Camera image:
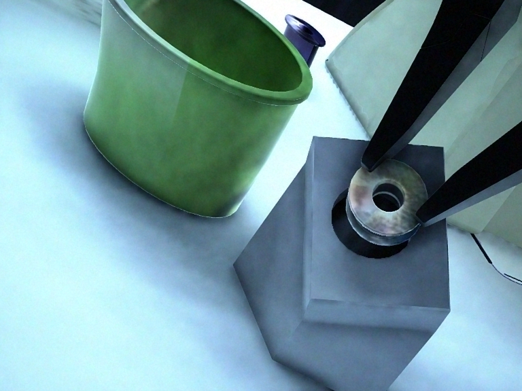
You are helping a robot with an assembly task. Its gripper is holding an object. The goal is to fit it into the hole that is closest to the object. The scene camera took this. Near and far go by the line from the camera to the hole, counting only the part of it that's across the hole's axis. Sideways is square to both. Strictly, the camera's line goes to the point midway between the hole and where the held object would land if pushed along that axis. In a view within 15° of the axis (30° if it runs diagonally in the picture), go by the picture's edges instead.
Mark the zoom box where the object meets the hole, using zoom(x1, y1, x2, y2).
zoom(290, 120, 480, 310)
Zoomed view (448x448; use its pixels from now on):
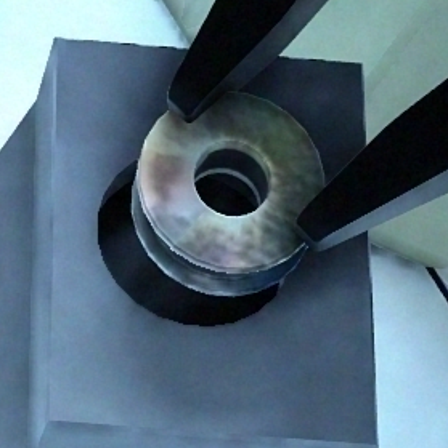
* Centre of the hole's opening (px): (194, 235)
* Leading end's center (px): (221, 208)
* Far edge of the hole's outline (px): (231, 156)
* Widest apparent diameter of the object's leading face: 187 px
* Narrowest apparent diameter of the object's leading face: 171 px
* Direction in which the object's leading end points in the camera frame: [-0.09, 0.31, 0.95]
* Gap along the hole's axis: 5 mm
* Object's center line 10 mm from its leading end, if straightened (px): (238, 171)
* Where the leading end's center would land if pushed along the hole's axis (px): (213, 225)
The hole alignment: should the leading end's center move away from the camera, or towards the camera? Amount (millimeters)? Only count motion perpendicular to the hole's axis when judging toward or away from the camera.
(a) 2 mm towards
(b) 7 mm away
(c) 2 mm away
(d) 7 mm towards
a
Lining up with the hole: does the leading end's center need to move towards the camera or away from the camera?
Towards
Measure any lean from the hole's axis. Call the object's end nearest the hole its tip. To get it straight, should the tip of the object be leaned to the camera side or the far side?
Lean it 7.9° to the camera side.
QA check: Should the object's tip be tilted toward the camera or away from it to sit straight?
The tip should be tilted 7.9° toward the camera.
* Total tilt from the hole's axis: 8.5°
